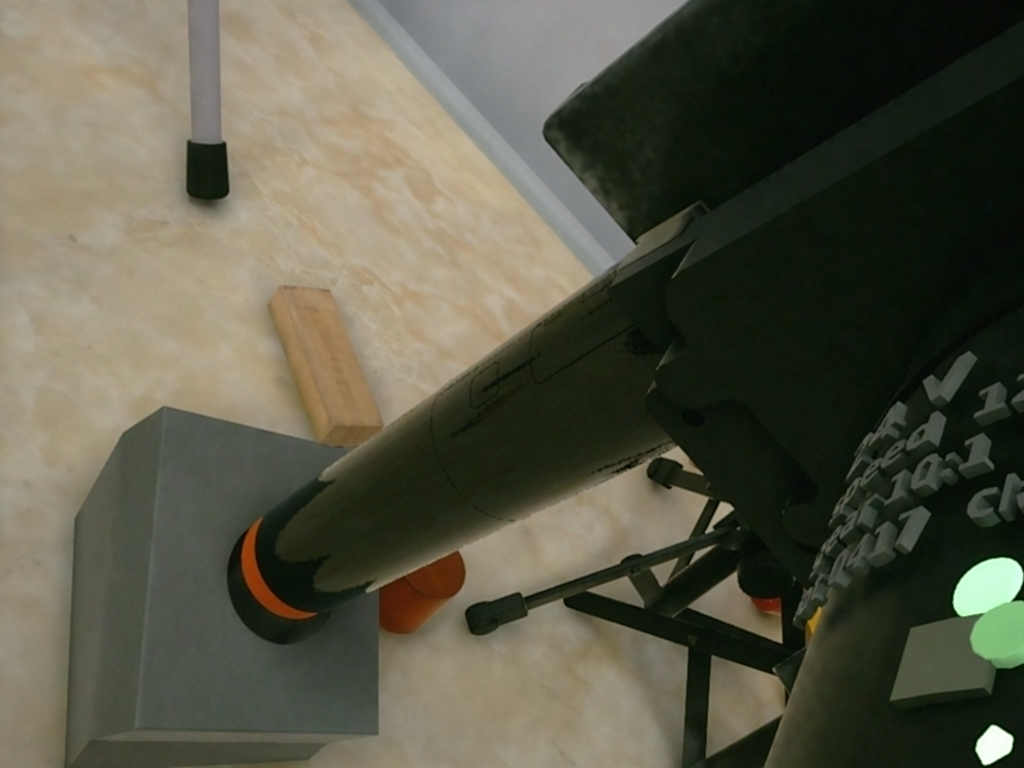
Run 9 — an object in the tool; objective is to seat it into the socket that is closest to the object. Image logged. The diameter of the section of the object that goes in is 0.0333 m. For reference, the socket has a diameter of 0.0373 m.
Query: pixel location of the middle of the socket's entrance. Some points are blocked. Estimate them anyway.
[284, 579]
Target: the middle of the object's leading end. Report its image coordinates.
[290, 564]
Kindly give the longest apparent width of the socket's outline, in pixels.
128
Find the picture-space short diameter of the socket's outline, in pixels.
109
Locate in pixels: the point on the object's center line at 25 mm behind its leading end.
[337, 537]
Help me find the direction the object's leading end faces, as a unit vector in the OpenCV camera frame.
[-0.64, 0.41, 0.65]
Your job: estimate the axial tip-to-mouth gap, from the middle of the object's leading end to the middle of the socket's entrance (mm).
12.1
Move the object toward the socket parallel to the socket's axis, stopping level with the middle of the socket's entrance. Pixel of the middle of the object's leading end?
[267, 573]
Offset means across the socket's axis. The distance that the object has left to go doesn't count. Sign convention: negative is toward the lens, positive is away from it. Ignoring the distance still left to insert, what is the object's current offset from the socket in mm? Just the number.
-4.6
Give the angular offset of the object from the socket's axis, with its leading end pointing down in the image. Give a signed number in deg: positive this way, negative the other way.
6
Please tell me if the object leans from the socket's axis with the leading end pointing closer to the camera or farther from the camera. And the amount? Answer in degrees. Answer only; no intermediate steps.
1° farther
